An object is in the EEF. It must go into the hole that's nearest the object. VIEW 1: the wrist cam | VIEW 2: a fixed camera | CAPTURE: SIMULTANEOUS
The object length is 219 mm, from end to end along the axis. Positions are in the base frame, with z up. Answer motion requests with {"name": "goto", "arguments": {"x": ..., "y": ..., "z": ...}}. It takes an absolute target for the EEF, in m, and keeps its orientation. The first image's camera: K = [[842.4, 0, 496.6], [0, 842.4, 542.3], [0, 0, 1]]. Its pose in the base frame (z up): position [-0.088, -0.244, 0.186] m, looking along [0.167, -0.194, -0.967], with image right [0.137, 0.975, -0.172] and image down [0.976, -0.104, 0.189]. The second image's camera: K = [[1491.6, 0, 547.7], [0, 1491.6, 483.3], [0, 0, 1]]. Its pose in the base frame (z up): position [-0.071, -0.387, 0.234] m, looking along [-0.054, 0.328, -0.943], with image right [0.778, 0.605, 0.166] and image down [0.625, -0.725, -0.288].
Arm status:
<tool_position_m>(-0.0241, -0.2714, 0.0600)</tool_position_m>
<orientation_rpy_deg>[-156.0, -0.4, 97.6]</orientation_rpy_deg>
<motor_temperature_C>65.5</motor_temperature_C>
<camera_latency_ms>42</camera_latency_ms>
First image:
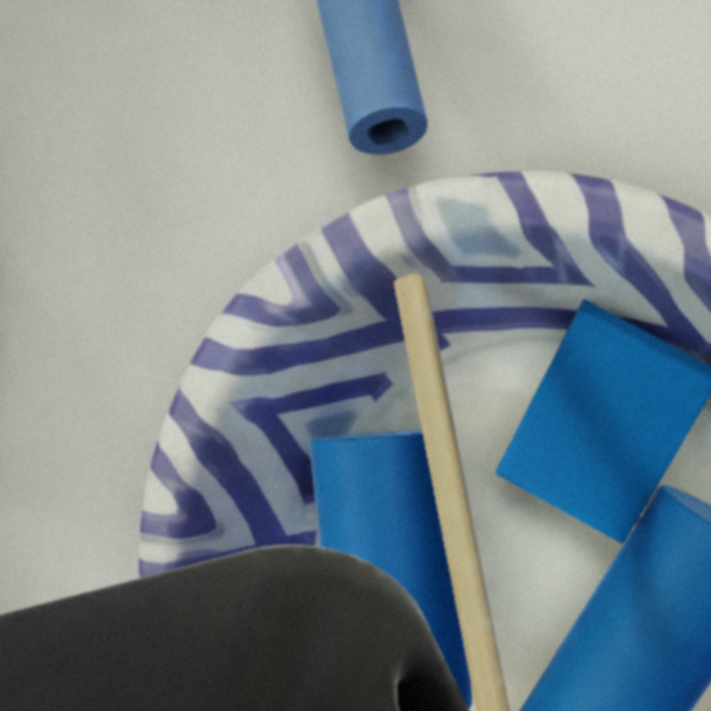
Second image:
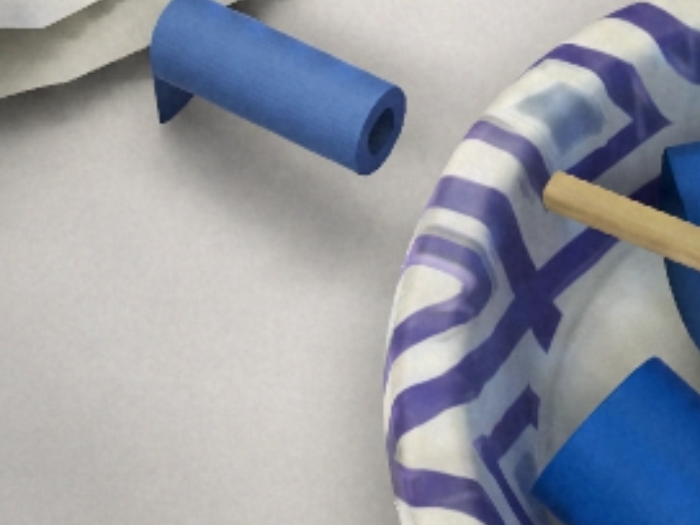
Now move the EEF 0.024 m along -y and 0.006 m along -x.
{"name": "goto", "arguments": {"x": -0.0301, "y": -0.2954, "z": 0.0600}}

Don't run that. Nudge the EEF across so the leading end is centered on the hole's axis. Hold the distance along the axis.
{"name": "goto", "arguments": {"x": -0.0227, "y": -0.2705, "z": 0.0527}}
